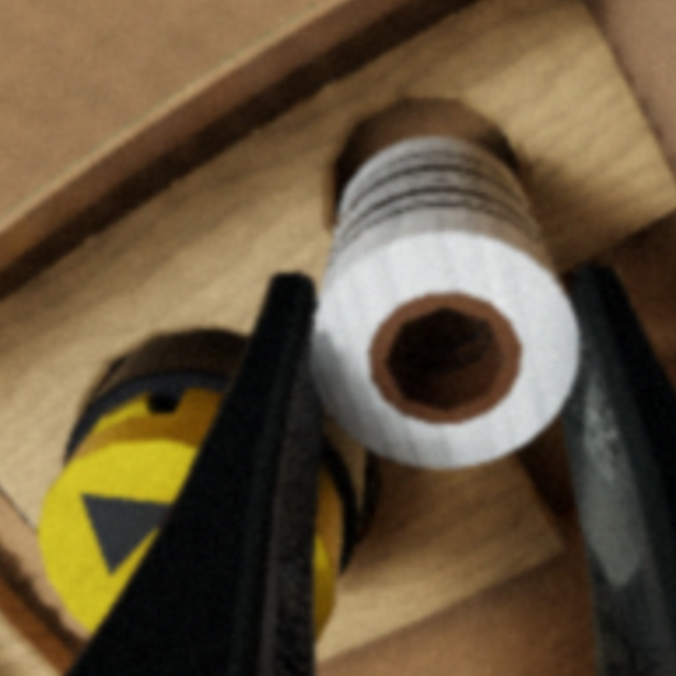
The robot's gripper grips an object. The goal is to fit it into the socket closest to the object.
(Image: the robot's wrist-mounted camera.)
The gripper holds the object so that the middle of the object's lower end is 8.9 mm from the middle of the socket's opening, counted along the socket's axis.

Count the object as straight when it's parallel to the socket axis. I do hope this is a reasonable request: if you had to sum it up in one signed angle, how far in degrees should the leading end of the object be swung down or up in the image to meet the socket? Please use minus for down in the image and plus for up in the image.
-6.9°

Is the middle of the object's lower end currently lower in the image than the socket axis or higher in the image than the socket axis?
lower
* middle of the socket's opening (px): (427, 196)
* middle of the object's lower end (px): (434, 230)
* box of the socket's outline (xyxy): [325, 92, 530, 294]
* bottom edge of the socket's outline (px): (429, 296)
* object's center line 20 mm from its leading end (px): (438, 276)
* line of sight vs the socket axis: 11.5 deg
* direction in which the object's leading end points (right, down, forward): [-0.08, -0.36, 0.93]
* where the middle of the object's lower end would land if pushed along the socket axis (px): (432, 218)
